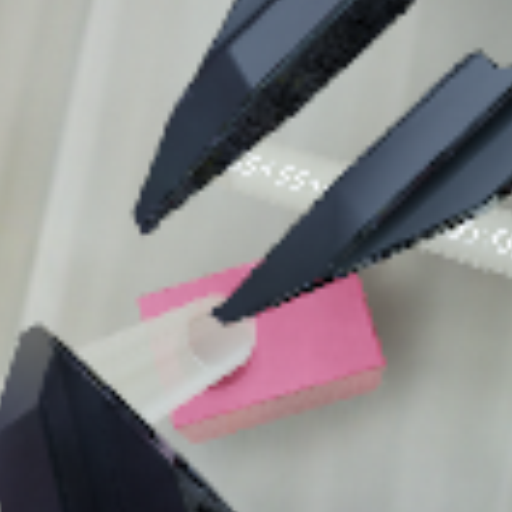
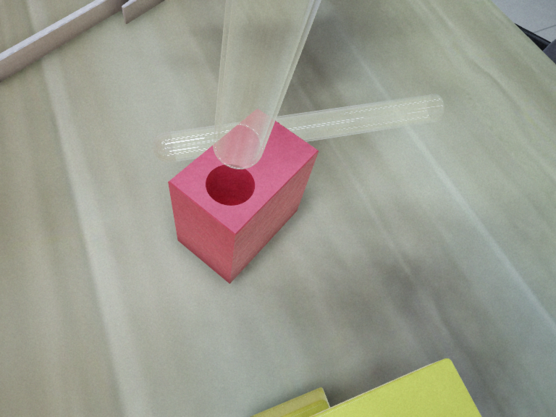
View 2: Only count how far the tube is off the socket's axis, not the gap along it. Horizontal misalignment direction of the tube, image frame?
right
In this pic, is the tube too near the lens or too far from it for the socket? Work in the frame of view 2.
Too far
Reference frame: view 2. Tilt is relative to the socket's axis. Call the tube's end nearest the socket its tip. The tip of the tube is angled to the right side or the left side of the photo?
It is angled to the left side.
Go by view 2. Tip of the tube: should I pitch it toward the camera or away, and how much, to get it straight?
Toward, 16°
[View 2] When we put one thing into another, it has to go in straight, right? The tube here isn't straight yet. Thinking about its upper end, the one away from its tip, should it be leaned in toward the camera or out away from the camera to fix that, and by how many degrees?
Out away from the camera, 16 degrees.
